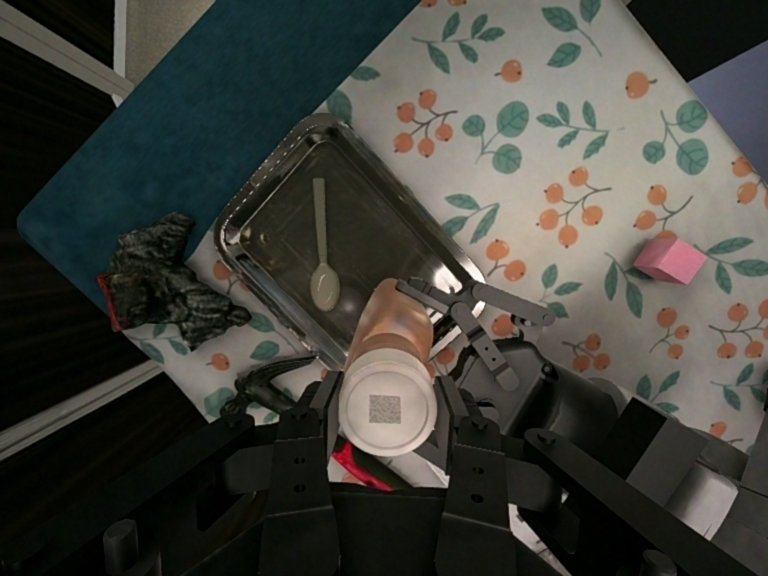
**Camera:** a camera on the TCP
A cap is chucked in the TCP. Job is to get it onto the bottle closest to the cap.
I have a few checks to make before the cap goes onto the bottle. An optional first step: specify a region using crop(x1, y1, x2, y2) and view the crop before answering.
crop(310, 330, 470, 490)
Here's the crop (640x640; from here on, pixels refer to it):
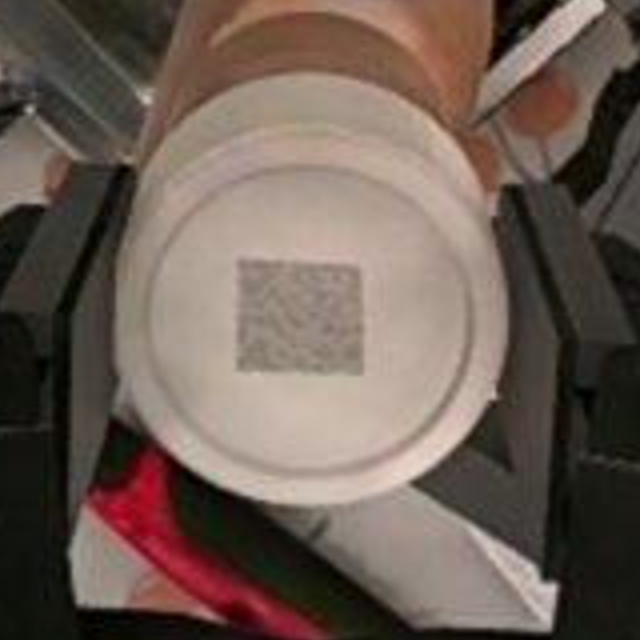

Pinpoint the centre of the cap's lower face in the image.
(309,248)

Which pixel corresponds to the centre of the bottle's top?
(309,206)

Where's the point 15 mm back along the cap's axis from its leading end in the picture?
(308,311)

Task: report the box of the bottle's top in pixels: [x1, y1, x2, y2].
[152, 52, 467, 353]

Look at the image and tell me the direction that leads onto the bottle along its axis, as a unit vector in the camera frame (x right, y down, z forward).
[0.01, -0.13, 0.99]

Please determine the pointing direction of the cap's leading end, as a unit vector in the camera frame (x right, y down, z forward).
[0.02, -0.13, 0.99]

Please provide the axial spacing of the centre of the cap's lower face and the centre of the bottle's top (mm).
4.6 mm

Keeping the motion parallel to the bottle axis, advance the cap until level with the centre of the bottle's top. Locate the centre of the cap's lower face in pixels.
(309,232)

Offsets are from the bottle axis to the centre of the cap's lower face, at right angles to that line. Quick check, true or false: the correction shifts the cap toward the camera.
True

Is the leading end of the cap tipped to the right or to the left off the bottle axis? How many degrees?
Right, 0.7°

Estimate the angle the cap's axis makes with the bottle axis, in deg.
0.7°
